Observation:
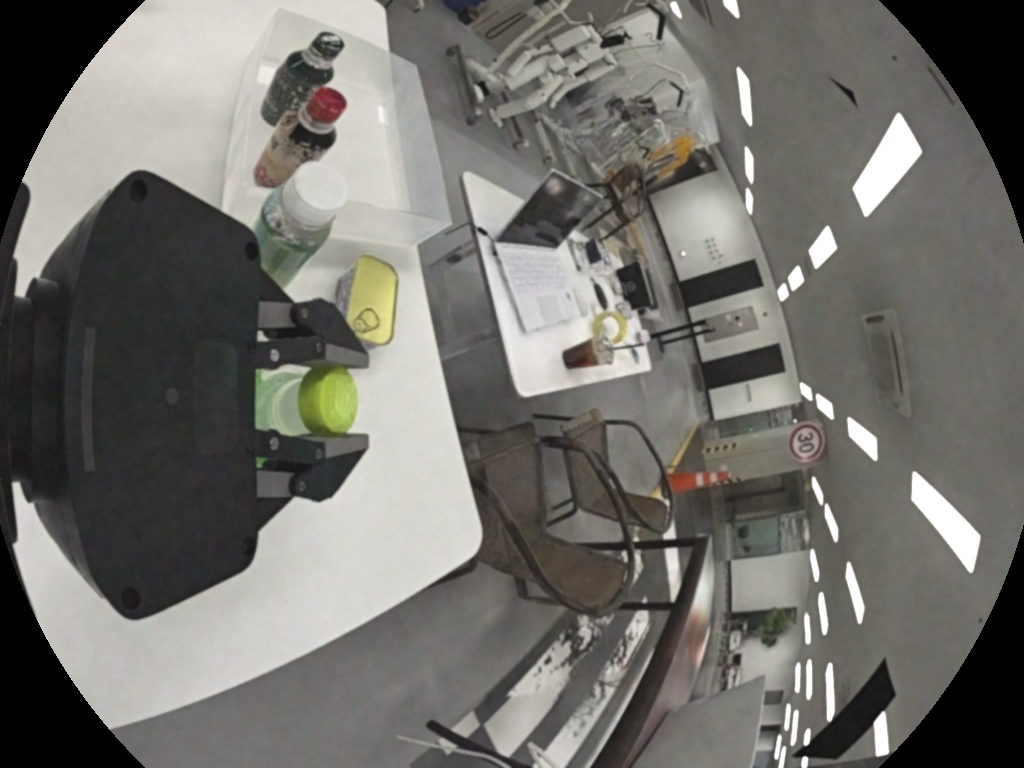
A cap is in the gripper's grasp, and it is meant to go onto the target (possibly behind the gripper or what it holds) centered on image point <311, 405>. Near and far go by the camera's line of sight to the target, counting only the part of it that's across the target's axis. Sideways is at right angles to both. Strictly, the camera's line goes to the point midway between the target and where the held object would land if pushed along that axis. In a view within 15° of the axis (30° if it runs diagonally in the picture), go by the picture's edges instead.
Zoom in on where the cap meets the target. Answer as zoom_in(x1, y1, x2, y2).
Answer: zoom_in(260, 360, 370, 470)
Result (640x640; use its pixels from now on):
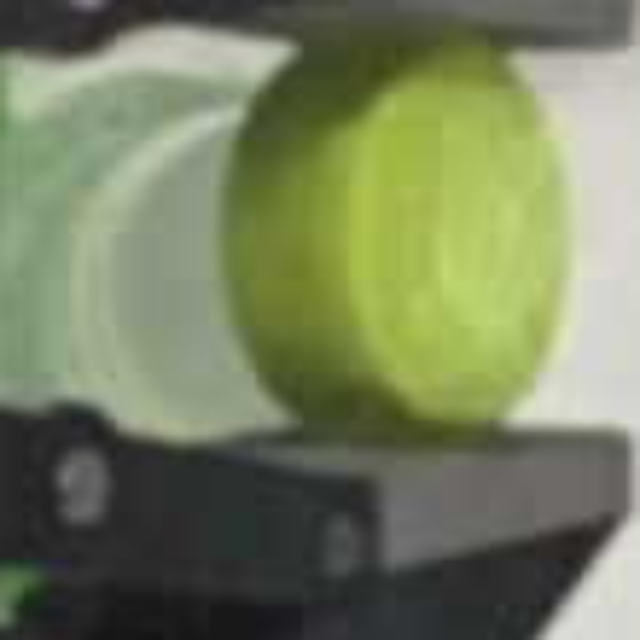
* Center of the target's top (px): (299, 267)
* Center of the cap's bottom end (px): (351, 237)
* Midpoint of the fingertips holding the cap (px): (489, 239)
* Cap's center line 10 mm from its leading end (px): (454, 236)
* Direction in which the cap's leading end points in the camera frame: [-0.99, 0.03, 0.15]
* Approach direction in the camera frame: [-0.79, 0.21, 0.57]
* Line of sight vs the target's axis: 24°
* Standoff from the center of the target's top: 11.8 mm
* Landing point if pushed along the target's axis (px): (295, 263)

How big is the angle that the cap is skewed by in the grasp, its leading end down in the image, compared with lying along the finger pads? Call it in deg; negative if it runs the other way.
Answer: 1

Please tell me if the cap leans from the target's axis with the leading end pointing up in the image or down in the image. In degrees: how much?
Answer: Up, 18°

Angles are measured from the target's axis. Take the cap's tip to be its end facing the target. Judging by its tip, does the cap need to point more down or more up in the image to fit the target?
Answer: down

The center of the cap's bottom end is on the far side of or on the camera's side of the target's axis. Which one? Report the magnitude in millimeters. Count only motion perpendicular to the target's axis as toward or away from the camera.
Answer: Camera's side, 0.2 mm

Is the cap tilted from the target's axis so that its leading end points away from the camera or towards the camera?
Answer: Towards

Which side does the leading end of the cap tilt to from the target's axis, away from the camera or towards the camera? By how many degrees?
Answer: Towards, 23°
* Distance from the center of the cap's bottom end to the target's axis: 0.4 mm
